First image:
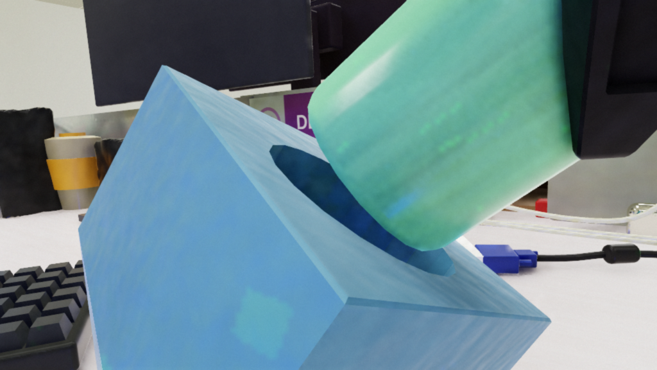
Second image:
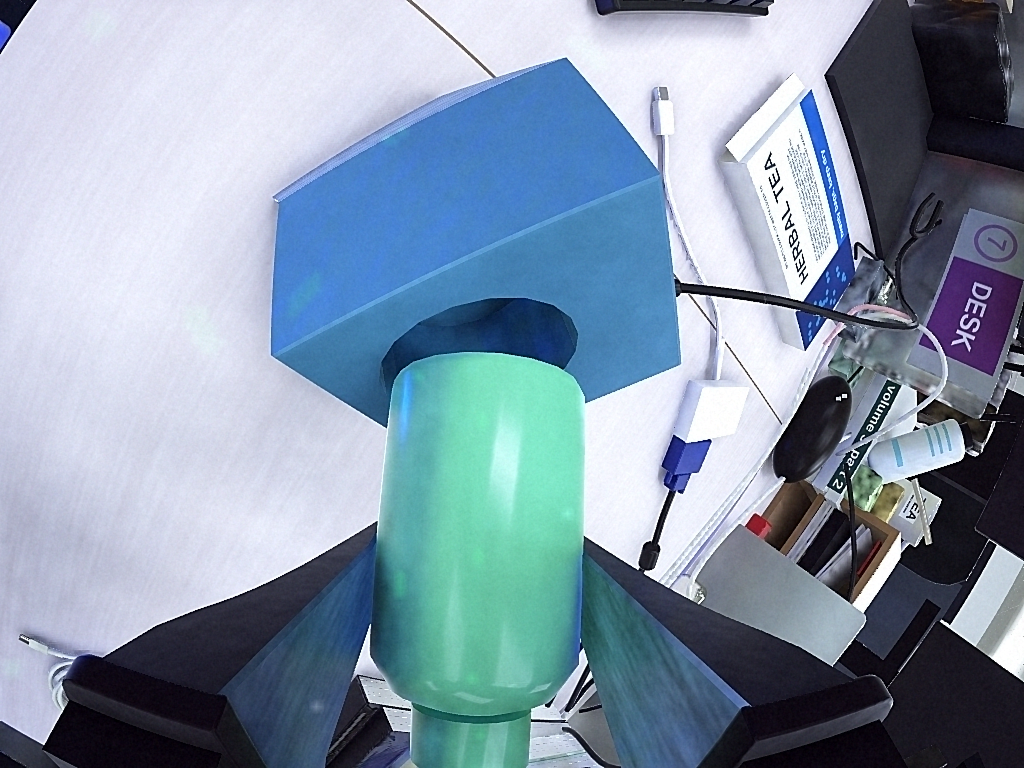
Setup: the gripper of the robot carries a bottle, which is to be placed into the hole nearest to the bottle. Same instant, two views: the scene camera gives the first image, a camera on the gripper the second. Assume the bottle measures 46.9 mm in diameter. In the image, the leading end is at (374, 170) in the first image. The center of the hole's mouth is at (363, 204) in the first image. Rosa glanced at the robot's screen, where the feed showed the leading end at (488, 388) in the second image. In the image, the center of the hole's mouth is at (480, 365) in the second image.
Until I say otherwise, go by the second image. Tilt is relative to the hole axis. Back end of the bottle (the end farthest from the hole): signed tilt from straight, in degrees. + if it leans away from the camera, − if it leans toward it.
8°
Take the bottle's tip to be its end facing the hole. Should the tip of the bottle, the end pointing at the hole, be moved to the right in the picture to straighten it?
No
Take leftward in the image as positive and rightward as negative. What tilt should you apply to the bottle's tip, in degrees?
18°
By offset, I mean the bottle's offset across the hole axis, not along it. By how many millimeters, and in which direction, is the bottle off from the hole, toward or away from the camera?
2.6 mm toward the camera
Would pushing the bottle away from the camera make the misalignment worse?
No
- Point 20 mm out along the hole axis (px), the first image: (410, 135)
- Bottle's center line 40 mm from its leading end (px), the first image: (523, 52)
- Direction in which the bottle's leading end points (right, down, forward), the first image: [-0.71, 0.59, 0.38]
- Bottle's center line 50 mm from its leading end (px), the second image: (476, 595)
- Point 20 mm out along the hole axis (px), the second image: (499, 433)
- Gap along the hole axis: 8.7 mm
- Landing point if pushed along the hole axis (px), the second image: (480, 359)
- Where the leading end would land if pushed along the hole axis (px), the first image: (355, 199)
